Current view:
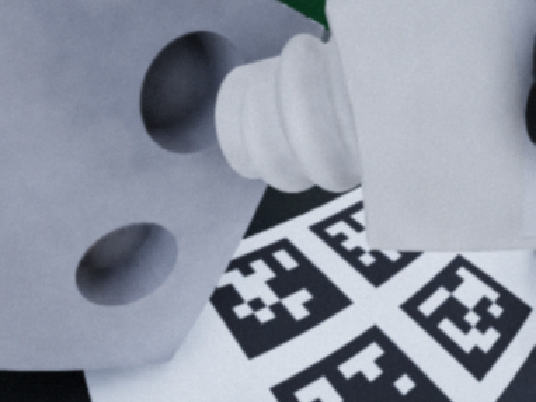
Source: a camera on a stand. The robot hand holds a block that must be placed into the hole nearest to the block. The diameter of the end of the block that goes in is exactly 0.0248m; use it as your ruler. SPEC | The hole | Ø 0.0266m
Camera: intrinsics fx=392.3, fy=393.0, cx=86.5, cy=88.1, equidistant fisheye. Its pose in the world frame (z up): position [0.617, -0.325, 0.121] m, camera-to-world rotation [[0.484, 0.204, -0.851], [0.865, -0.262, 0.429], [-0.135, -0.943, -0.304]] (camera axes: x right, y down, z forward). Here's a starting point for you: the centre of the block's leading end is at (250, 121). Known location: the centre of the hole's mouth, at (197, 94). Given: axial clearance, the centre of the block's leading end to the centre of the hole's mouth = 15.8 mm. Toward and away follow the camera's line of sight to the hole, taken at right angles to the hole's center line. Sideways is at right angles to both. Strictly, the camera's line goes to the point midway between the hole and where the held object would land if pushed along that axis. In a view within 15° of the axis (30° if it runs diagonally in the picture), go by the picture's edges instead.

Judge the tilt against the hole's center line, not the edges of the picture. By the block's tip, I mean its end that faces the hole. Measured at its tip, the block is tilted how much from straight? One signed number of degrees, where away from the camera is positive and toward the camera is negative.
-3.5°
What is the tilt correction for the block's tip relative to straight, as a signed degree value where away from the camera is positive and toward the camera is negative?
+3.5°
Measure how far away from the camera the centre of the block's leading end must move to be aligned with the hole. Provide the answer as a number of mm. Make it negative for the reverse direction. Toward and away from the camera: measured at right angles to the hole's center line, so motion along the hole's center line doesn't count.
-1.7
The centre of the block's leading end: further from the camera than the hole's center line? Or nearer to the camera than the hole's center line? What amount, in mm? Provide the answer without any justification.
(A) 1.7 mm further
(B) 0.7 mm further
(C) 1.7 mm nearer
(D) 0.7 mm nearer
A
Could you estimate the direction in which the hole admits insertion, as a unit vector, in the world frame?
[-0.97, 0.23, 0.00]
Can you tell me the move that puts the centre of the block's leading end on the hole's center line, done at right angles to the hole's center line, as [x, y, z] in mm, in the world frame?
[-0.3, -1.4, 0.9]
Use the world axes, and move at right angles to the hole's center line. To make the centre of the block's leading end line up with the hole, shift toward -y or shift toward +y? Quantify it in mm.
1.4 mm -y
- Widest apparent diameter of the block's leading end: 112 px
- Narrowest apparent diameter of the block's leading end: 65 px
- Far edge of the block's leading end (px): (278, 138)
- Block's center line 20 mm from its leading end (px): (352, 106)
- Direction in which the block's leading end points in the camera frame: [-0.50, 0.16, 0.85]
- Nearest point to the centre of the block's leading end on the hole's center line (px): (243, 119)
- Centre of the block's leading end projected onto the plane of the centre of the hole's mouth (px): (203, 97)
